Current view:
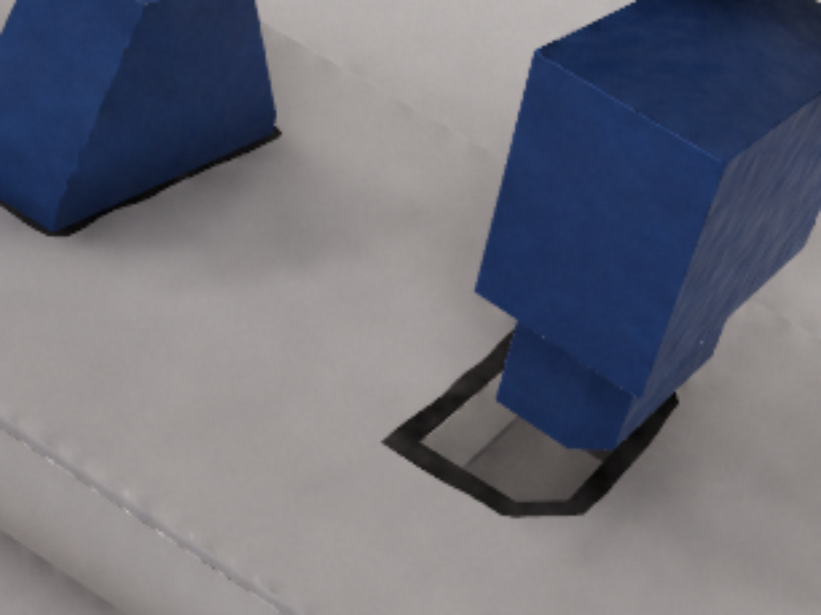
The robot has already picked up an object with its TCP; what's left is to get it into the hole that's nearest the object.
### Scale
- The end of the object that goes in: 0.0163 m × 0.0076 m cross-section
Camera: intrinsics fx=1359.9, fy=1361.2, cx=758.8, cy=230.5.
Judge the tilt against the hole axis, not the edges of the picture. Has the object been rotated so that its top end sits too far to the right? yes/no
no

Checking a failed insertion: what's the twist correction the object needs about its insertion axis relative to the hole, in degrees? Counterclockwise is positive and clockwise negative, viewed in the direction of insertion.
4°

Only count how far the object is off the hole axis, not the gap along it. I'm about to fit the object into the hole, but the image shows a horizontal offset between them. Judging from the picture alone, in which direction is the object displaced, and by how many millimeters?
Right, 3 mm.

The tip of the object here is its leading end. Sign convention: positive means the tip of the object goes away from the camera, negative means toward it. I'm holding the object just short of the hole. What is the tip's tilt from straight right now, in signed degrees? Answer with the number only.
4
